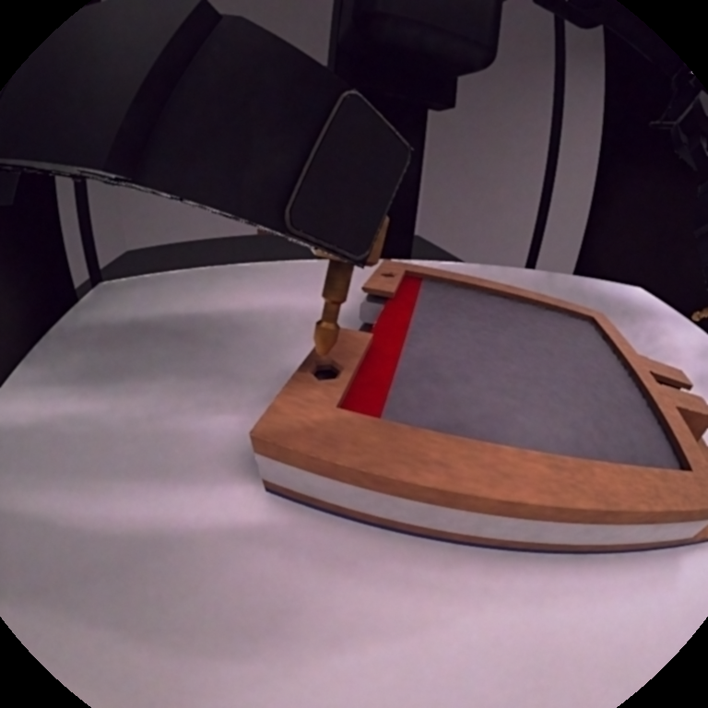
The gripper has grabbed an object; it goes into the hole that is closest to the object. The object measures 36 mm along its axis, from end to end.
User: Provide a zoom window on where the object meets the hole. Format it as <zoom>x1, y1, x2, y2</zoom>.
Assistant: <zoom>220, 190, 470, 440</zoom>
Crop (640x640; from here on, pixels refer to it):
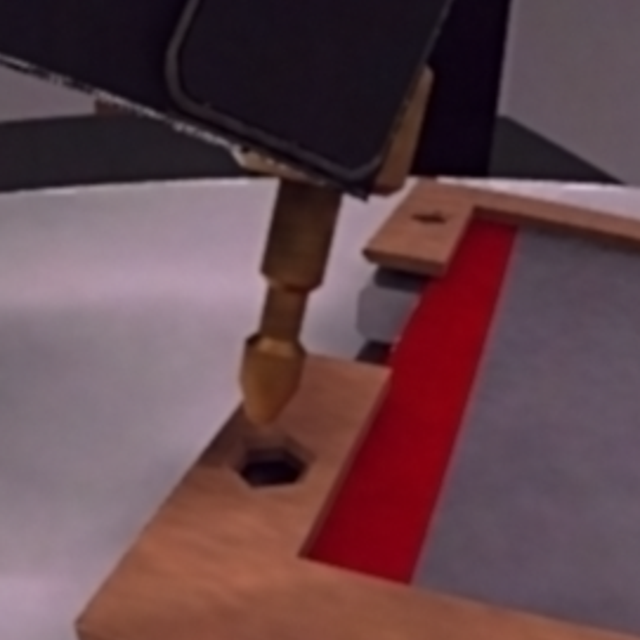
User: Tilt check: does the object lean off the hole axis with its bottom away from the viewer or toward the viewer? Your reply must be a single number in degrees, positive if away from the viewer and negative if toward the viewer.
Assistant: -13.7
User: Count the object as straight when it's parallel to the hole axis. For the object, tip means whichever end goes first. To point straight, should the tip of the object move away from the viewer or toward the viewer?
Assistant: away
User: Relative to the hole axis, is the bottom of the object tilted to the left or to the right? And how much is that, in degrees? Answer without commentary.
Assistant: 10.6° left
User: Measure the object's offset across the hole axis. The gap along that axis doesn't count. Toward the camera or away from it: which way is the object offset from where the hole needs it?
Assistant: Toward
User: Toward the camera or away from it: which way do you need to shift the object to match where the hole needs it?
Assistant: Away
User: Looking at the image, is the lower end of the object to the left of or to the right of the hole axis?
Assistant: Left
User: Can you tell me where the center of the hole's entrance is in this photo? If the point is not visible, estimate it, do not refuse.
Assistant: [270, 460]
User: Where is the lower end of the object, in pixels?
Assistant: [260, 421]
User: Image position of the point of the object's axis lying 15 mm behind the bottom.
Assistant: [292, 270]
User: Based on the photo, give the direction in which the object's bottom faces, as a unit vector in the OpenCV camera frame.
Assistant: [-0.23, 0.92, 0.32]
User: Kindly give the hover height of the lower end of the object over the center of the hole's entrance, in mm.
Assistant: 8
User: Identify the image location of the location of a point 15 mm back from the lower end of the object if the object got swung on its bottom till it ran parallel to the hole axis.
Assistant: [261, 278]
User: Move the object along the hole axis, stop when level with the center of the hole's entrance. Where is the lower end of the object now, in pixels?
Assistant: [259, 482]
